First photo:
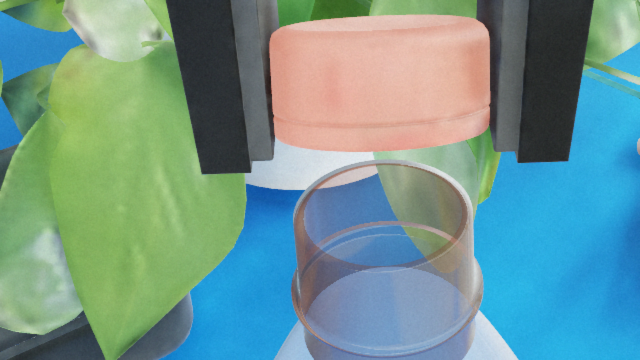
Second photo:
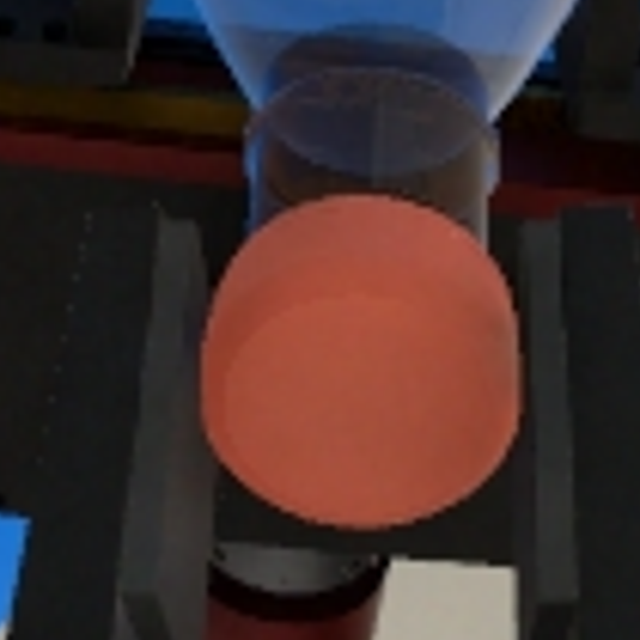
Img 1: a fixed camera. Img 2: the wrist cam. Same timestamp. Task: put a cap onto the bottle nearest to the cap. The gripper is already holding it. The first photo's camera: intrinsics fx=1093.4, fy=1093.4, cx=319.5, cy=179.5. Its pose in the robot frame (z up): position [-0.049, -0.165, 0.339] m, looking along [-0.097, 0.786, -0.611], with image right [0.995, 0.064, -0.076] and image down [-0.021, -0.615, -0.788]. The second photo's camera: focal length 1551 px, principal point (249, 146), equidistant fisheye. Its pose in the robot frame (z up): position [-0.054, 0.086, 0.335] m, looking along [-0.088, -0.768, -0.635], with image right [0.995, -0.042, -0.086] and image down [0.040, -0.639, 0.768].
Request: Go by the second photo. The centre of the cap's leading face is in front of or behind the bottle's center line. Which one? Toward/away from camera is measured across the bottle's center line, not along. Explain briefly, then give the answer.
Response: The second photo: leading end at (364, 324), bottle at (366, 260)
The first photo: leading end at (381, 131), bottle at (382, 212)
Let g be the gap along the axis, d the offset away from the second photo's camera, and s the offset to the right in the second photo
s ≈ 0.1 mm
In the second photo it looks 6.3 mm out along the axis: 0.81 g + 0.58 d = 6.3
In the first photo it looks 11.1 mm out along the axis: 0.77 g - 0.64 d - 0.04 s = 11.1
Solving: g = 10.9 mm, d = -4.3 mm
So: in front

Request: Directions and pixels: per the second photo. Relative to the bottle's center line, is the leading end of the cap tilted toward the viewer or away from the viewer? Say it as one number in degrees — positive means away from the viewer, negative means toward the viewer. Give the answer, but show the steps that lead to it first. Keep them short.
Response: If it were straight, the cap would be seen about 57° from end-on
It's seen about 32° from end-on
Its rear end leans 57 - 32 = 25° toward the viewer, so its leading end points away from the viewer
So: +25
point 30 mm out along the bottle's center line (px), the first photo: (372, 25)
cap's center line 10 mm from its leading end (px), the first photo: (378, 59)
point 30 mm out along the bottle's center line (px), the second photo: (352, 518)
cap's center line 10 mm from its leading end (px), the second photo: (360, 381)
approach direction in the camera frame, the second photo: [0.09, -0.77, 0.63]
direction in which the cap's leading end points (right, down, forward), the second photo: [0.10, -0.42, 0.90]
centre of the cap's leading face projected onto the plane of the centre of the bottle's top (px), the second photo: (368, 236)
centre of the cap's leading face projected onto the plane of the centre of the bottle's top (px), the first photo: (384, 193)
